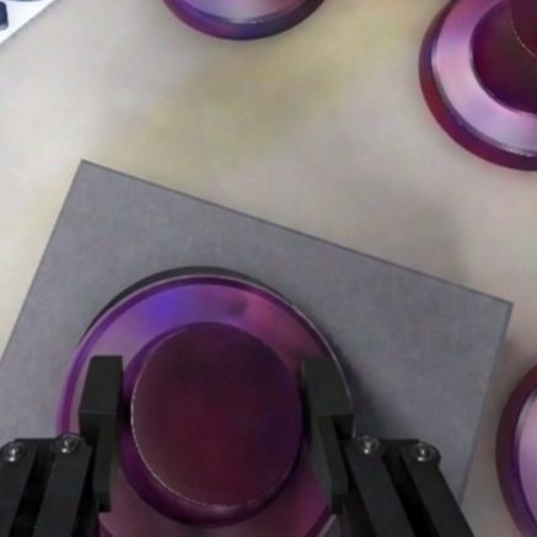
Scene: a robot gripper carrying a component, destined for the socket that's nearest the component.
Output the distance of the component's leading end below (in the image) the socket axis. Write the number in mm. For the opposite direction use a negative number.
3.8

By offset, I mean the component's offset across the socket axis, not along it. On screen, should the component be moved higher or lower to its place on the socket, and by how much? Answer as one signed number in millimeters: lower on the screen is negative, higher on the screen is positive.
+3.8 mm

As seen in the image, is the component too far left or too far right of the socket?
Too far right

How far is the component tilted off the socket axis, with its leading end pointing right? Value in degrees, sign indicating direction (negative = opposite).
-9

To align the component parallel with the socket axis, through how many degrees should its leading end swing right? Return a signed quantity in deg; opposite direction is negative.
9

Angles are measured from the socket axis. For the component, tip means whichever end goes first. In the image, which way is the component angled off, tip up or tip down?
Tip down
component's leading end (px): [205, 422]
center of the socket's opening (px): [198, 404]
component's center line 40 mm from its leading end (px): [214, 413]
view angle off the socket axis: 7°
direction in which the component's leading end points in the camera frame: [-0.02, 0.38, 0.92]

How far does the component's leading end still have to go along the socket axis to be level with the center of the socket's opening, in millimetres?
Unclear from nearly end-on: probably 16 to 41 mm. A side view would settle it.
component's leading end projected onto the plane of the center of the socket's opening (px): [212, 418]
